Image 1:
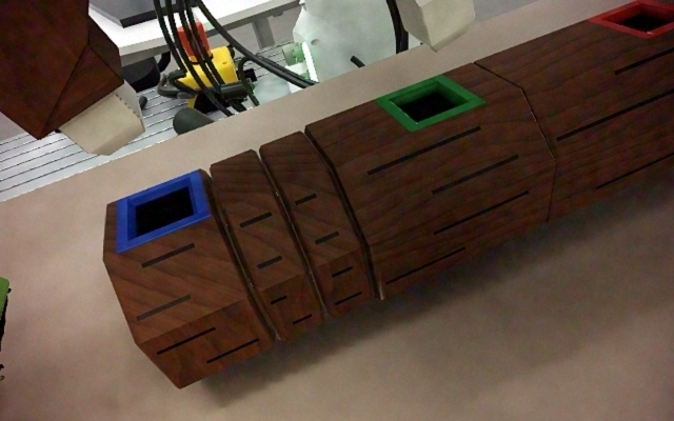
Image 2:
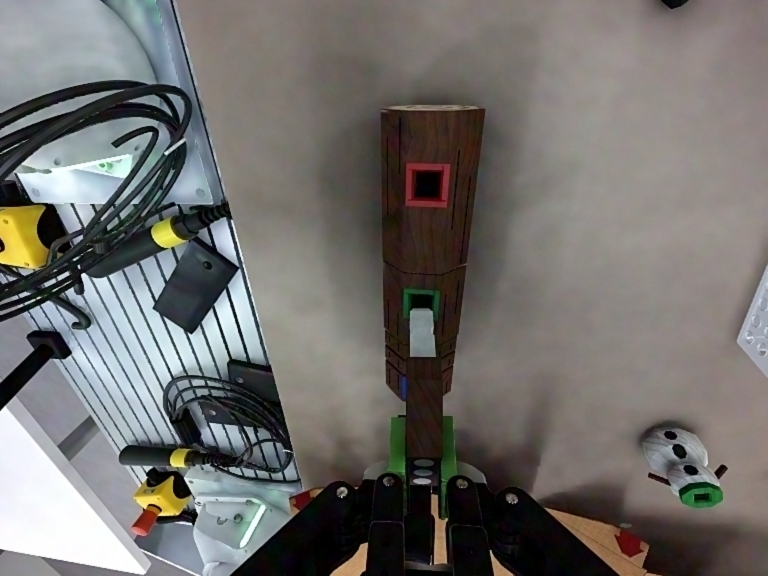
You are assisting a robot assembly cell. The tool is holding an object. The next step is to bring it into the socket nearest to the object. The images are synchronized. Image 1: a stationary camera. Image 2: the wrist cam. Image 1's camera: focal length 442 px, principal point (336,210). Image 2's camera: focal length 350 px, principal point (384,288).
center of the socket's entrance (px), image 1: (427,100)
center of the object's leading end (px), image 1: (441,36)
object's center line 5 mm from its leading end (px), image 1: (437,17)
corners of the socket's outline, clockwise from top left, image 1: (390,99), (436,82), (466,101), (416,121)
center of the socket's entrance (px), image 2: (420,304)
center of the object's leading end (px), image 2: (420,313)
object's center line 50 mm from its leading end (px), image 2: (424,398)
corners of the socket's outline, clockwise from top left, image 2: (409,293), (433,295), (432,315), (408,313)
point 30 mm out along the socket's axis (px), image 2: (417,336)
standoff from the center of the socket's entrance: 15.6 mm
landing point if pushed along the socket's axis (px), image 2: (422,298)
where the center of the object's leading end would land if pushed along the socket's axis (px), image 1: (444,95)

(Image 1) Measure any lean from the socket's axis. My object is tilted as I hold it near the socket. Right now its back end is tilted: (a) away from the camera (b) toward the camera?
b

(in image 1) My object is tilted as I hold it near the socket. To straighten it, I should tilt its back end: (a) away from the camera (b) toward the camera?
a

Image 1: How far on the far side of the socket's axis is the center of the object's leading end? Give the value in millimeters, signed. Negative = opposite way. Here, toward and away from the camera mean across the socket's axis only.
1.7

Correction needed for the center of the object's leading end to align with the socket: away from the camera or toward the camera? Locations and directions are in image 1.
toward
